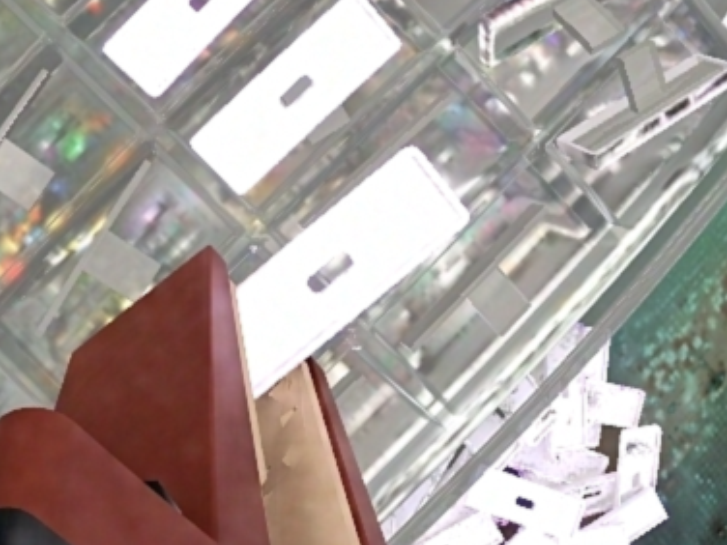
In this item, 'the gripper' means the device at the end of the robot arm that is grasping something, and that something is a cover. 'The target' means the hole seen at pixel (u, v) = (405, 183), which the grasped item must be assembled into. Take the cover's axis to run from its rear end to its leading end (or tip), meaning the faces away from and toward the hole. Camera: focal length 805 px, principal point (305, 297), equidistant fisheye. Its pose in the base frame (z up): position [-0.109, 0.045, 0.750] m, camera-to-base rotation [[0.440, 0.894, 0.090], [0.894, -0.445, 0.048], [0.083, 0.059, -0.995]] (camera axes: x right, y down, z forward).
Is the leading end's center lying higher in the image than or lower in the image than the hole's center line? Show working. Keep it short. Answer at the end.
Leading end at (328, 271), hole at (405, 183)
Gap along the axis ≈ 24.5 mm
Pushed straight in, it lands at (311, 267)
Its miss has a component of 84.9 px toward the bottom of the picture
Scale that way ≈ 6.39 px/mm
Offset = 84.9 / 6.39 = 13.3 mm
Final answer: lower
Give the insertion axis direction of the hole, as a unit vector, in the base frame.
[0.00, 0.00, -1.00]
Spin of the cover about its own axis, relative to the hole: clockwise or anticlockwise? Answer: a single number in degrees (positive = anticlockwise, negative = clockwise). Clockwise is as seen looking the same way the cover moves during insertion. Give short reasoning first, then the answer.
Across its leading end, its midline runs from (219, 362) to (438, 180)
Matched to the hole, that would run from (228, 371) to (430, 170)
So it's rolled about 5° clockwise
Final answer: -5
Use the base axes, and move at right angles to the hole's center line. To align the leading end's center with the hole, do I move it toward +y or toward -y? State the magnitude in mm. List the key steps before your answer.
Move to the right ≈ 14.8 mm, along [0.44, 0.90, 0.00]
Move toward the bottom of the picture ≈ -13.3 mm, along [0.90, -0.44, 0.00]
y: 14.8 × 0.9 + -13.3 × -0.44 = 19.2 mm
Final answer: +y, 19.2 mm
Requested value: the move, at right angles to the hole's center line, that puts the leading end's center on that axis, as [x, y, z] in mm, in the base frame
[-5.4, 19.2, 0.0]
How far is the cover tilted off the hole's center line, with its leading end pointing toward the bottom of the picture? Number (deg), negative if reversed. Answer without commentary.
-6
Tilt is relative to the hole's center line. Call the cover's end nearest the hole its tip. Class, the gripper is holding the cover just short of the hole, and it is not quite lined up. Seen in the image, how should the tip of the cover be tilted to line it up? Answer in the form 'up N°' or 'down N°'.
down 6°
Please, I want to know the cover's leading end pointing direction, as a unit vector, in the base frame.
[-0.09, 0.05, -0.99]
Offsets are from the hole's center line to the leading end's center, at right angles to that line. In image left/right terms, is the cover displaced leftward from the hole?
Yes
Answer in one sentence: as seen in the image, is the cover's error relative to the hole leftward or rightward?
Its error is leftward.
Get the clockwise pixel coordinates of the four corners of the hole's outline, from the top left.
(265, 227), (445, 49), (534, 143), (361, 323)
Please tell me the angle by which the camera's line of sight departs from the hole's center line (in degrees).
13°
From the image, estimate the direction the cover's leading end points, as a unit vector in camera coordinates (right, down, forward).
[-0.08, -0.16, 0.98]
